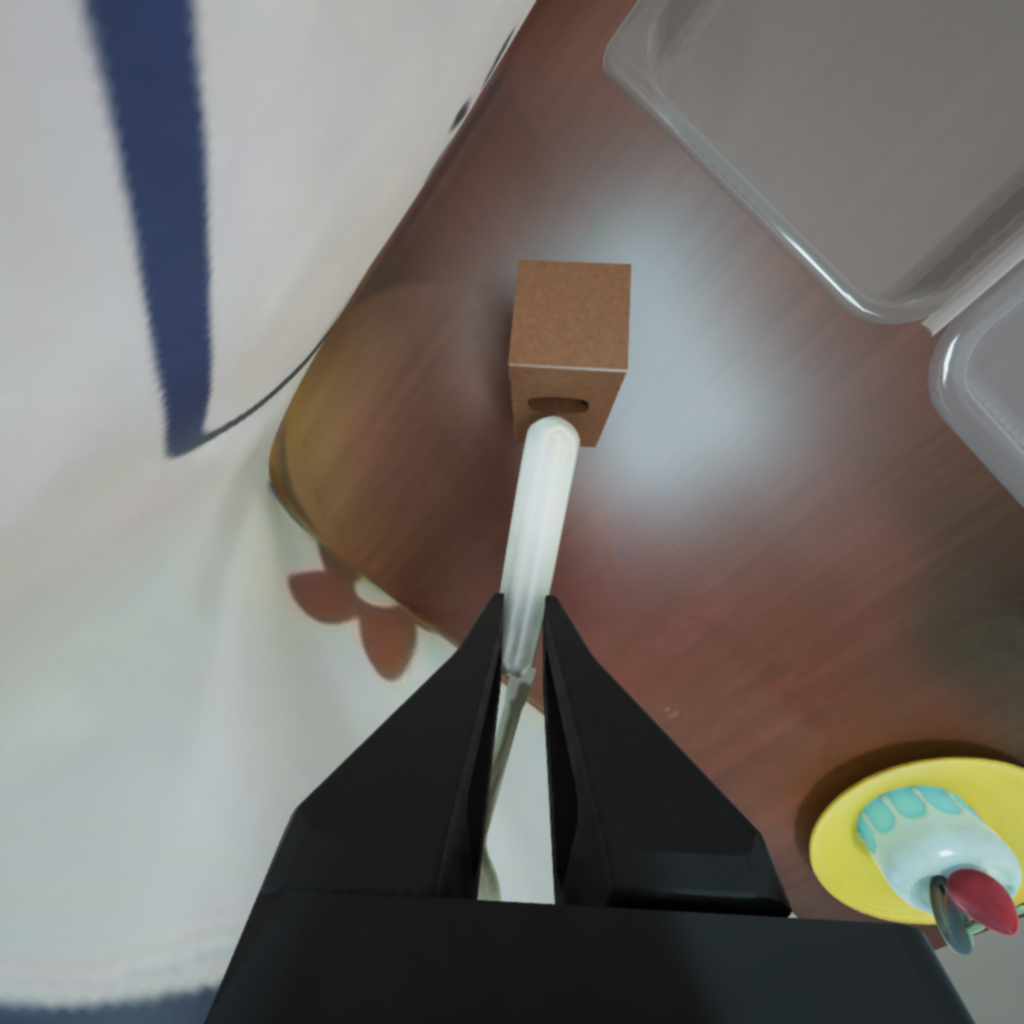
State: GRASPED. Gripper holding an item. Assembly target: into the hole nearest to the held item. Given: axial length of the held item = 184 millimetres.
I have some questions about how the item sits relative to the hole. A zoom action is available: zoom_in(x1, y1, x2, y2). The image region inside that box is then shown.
zoom_in(430, 370, 660, 600)
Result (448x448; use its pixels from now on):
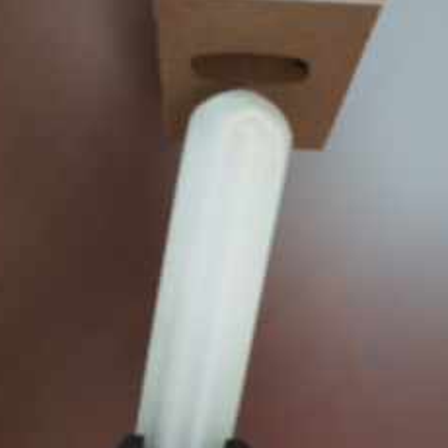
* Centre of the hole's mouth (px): (249, 69)
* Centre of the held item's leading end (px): (247, 94)
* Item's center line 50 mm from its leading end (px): (189, 387)
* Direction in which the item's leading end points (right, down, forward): [0.20, -0.96, 0.21]
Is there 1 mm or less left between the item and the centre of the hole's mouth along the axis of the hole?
No
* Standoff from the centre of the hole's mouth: 6.0 mm
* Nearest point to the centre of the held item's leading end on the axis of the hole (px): (247, 101)
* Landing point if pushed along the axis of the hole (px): (249, 61)
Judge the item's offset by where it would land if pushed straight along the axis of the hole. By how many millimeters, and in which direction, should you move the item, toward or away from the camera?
2.8 mm away from the camera
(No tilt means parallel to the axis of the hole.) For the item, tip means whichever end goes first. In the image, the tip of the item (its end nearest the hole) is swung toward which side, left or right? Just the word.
right
